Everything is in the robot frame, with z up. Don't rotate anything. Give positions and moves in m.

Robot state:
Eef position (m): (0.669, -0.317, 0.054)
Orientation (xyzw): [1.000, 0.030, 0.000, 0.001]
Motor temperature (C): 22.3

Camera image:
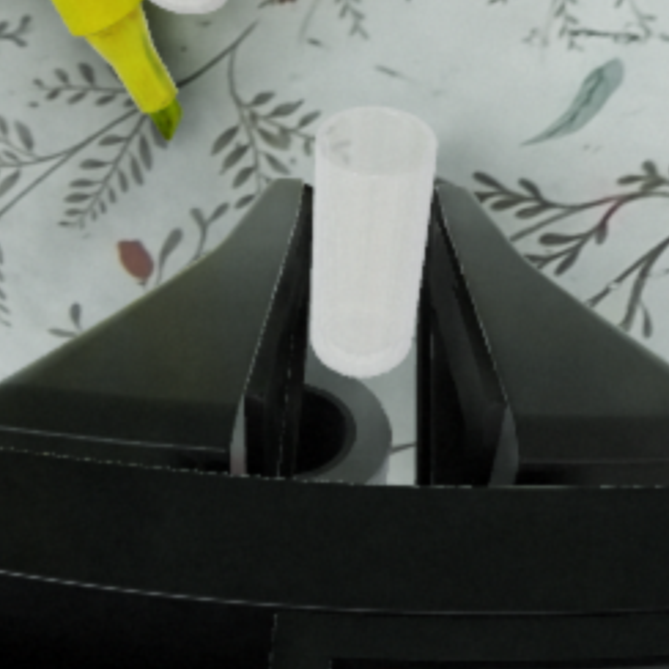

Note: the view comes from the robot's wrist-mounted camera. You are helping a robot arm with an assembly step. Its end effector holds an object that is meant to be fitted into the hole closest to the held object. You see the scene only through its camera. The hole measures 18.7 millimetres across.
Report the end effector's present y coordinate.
-0.317
